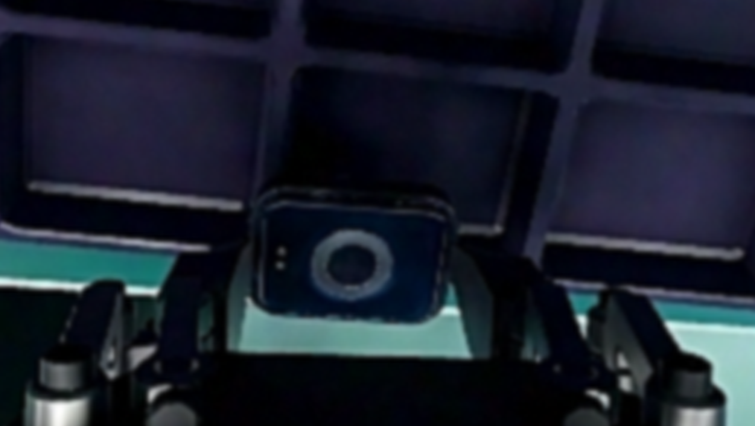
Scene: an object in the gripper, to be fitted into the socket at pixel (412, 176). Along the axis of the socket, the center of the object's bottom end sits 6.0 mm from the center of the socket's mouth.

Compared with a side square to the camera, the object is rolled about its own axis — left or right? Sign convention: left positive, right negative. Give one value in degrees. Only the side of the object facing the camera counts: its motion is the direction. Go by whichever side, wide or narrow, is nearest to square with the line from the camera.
-8

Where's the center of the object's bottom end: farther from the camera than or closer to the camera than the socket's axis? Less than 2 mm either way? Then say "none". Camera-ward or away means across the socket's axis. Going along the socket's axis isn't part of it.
Farther

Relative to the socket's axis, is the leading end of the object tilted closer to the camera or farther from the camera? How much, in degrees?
0 degrees

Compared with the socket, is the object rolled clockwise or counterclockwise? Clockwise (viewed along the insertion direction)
Counterclockwise

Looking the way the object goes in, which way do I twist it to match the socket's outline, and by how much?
Clockwise, 2°

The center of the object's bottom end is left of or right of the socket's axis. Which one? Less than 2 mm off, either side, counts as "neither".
Left

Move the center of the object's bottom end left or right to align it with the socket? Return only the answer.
Right

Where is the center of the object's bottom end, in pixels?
(350, 240)

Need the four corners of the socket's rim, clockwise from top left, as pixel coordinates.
(292, 62), (565, 92), (520, 280), (269, 256)

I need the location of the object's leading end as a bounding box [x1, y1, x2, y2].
[248, 169, 454, 307]

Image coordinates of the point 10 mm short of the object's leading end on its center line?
(351, 264)

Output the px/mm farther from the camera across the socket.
3.4

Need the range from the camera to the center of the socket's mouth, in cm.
23.5 cm

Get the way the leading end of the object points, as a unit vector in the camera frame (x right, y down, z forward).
[-0.02, -0.37, 0.93]

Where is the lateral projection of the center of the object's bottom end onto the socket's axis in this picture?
(414, 189)

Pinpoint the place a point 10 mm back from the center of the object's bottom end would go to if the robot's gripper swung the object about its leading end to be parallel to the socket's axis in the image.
(351, 264)

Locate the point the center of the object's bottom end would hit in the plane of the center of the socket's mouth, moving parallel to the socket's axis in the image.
(350, 227)

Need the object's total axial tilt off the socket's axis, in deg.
0
